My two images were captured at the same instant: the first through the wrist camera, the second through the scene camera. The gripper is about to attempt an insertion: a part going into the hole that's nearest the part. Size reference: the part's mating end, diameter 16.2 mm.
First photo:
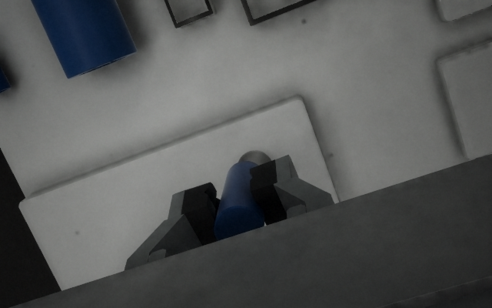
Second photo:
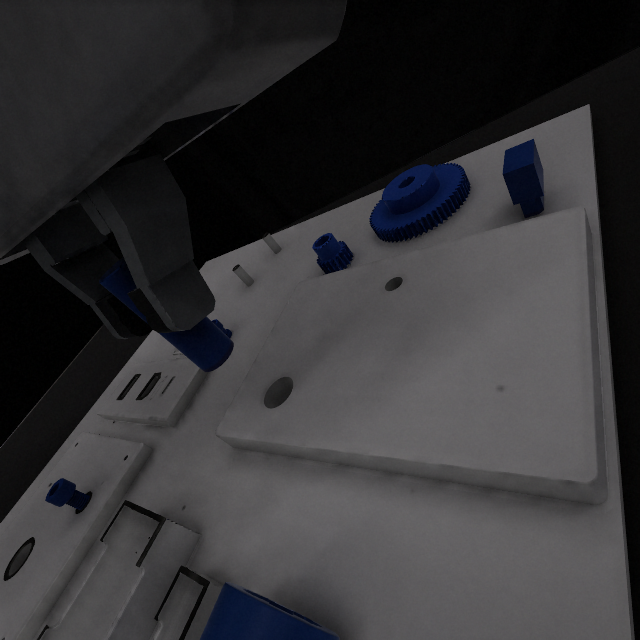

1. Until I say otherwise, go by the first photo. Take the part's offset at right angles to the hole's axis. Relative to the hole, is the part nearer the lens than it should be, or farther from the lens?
Nearer
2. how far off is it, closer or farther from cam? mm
closer, 5 mm
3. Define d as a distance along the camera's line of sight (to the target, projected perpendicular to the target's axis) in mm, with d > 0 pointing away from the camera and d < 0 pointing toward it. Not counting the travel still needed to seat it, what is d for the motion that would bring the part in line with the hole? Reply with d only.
5
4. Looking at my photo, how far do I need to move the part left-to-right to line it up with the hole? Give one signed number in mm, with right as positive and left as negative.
+3 mm
